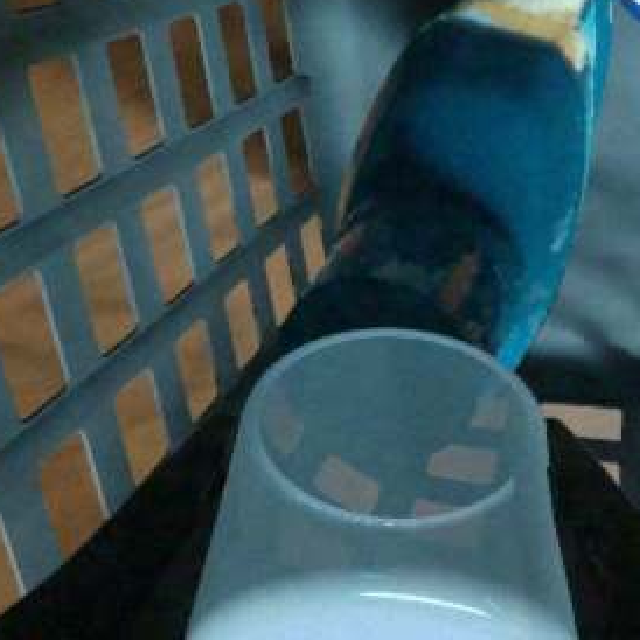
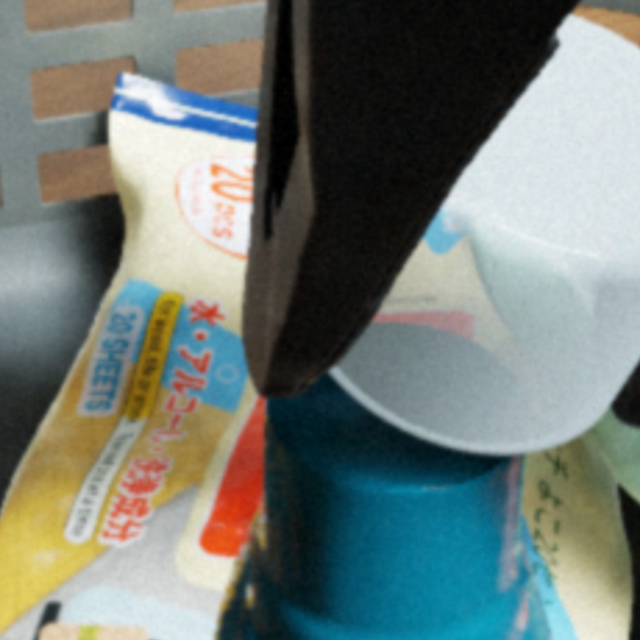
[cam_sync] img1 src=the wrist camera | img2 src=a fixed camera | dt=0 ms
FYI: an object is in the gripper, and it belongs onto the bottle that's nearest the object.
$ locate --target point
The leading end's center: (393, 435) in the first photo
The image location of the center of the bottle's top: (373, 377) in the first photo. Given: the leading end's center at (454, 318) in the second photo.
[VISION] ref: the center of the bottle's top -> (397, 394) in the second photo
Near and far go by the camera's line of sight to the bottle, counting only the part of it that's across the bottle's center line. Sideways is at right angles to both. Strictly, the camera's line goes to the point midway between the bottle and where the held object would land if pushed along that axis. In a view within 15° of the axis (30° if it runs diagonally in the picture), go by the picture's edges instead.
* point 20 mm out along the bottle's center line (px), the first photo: (312, 491)
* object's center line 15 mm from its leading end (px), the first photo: (386, 564)
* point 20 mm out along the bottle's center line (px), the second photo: (405, 229)
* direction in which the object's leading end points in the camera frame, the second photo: [-0.23, 0.68, 0.69]
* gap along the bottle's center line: 9.2 mm
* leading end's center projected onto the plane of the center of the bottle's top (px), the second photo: (449, 392)
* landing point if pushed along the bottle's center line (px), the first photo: (414, 387)

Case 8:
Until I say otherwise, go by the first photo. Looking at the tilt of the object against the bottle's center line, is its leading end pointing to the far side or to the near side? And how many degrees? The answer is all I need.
7° to the near side

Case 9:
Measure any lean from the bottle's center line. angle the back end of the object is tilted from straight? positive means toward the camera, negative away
-7°

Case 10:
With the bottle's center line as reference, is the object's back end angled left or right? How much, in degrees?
17° right

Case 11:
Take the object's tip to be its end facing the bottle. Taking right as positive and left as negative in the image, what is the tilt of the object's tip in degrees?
-17°
